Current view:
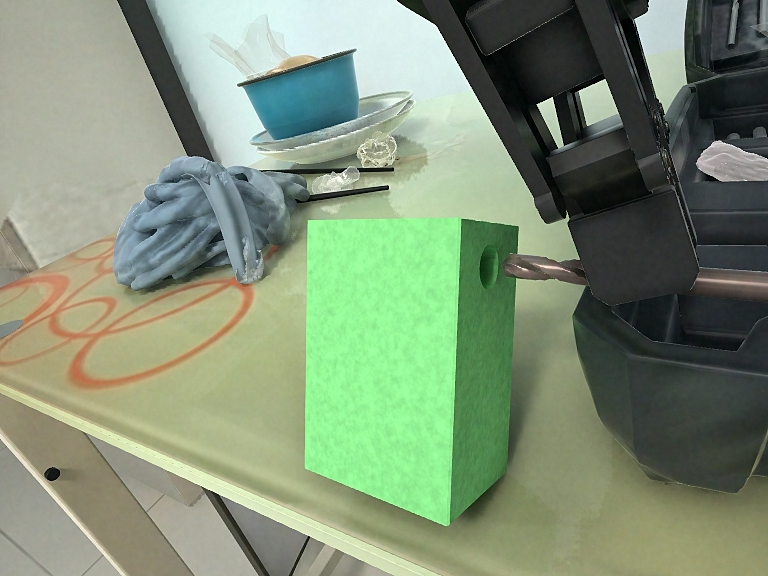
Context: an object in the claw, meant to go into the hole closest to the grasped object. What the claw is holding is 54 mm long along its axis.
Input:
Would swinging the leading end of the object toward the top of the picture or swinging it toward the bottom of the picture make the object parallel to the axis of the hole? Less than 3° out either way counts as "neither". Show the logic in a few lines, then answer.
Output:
Leading end at (500, 265)
30 mm back along its center line: (648, 277)
If it were straight, that would be at (647, 271)
The difference has a component of 6.0 px toward the bottom of the picture
At about 5.08 px/mm, that's 6.0 / 5.08 = 1.2 mm
Its tail end leans asin(1.2 / 30) = 2° that way, so its leading end points toward the top of the picture
Answer: neither
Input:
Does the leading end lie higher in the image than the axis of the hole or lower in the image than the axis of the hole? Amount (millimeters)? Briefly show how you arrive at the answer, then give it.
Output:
Leading end at (500, 265), hole at (489, 266)
Gap along the axis ≈ 2.5 mm
Pushed straight in, it lands at (490, 264)
Its miss has a component of 2.0 px toward the top of the picture
Scale that way ≈ 4.3 px/mm
Offset = 2.0 / 4.3 = 0.5 mm
Answer: higher, 0.5 mm
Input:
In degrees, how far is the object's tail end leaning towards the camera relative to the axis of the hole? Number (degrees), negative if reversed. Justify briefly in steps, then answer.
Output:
Leading end at (500, 265)
30 mm back along its center line: (648, 277)
If it were straight, that would be at (647, 271)
The difference has a component of 2.8 px further from the camera
At about 0.74 px/mm, that's 2.8 / 0.74 = 3.8 mm
Its tail end leans asin(3.8 / 30) = 7° that way, so its leading end points nearer to the camera
Answer: -7
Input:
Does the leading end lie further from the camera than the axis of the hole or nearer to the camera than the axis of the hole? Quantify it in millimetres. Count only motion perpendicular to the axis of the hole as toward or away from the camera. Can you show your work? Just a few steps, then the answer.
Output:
Leading end at (500, 265), hole at (489, 266)
Gap along the axis ≈ 2.5 mm
Pushed straight in, it lands at (490, 264)
Its miss has a component of 1.1 px further from the camera
Scale that way ≈ 1.77 px/mm
Offset = 1.1 / 1.77 = 0.6 mm
Answer: further, 0.6 mm
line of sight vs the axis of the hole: 66°
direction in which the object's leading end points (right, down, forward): [-0.87, -0.11, 0.48]
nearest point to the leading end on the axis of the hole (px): (499, 267)
